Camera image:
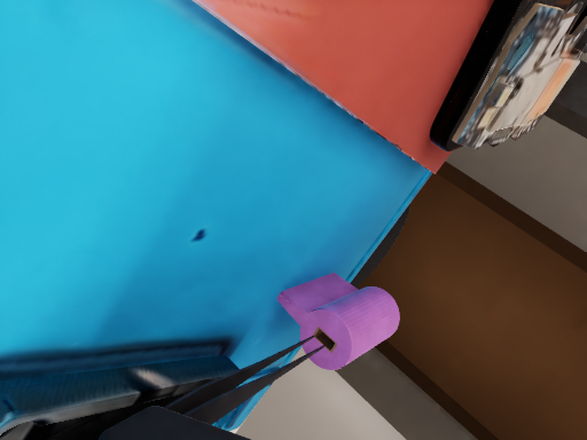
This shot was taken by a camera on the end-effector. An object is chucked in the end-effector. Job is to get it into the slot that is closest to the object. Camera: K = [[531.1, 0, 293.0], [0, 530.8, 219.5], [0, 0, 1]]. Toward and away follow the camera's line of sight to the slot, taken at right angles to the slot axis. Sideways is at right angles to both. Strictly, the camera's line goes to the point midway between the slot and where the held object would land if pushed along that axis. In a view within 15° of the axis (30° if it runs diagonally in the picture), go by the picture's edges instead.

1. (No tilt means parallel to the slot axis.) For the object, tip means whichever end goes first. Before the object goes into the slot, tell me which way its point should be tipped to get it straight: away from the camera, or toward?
Away
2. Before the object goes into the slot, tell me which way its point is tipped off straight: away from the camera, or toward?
Toward
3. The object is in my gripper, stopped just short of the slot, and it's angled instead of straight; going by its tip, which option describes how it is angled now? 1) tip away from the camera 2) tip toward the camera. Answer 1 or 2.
2
